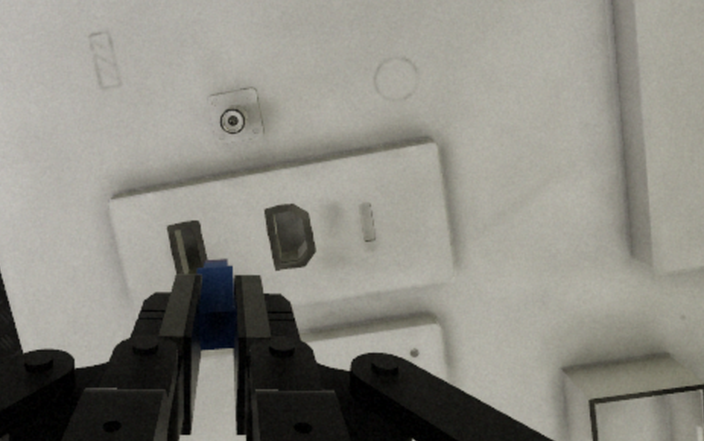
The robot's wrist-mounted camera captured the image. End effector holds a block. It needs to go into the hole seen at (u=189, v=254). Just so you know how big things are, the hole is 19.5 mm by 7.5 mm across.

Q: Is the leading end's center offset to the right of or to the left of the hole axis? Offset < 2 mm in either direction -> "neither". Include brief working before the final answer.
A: Leading end at (218, 289), hole at (189, 254)
Gap along the axis ≈ 41.7 mm
Pushed straight in, it lands at (229, 243)
Its miss has a component of 35.0 px to the right
Scale that way ≈ 2.79 px/mm
Offset = 35.0 / 2.79 = 12.5 mm
So: Right

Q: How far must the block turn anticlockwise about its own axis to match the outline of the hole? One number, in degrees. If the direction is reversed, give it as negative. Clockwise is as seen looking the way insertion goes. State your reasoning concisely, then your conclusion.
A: Across its leading end, its midline runs from (207, 290) to (230, 289)
Matched to the hole, that would run from (207, 292) to (229, 287)
So it's rolled about 6° clockwise
So: 6

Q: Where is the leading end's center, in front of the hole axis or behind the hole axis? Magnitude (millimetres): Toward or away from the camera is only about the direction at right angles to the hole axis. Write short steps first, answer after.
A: Leading end at (218, 289), hole at (189, 254)
Gap along the axis ≈ 41.7 mm
Pushed straight in, it lands at (229, 243)
Its miss has a component of 23.2 px toward the viewer
Scale that way ≈ 2.65 px/mm
Offset = 23.2 / 2.65 = 8.8 mm
So: 8.8 mm in front

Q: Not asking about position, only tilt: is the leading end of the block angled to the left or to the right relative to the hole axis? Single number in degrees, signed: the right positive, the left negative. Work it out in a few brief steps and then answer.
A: Leading end at (218, 289)
20 mm back along its center line: (217, 320)
If it were straight, that would be at (211, 321)
The difference has a component of 5.6 px to the right
At about 3.93 px/mm, that's 5.6 / 3.93 = 1.4 mm
Its tail end leans asin(1.4 / 20) = 4° that way, so its leading end points to the left
So: -4

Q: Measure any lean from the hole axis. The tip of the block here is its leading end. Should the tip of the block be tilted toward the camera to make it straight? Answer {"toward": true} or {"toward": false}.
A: {"toward": true}

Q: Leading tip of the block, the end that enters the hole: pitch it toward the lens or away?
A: Toward the lens
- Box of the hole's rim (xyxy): [175, 227, 203, 280]
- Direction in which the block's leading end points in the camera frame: [-0.02, -0.17, 0.98]
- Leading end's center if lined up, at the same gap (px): (168, 302)
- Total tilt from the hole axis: 5 deg
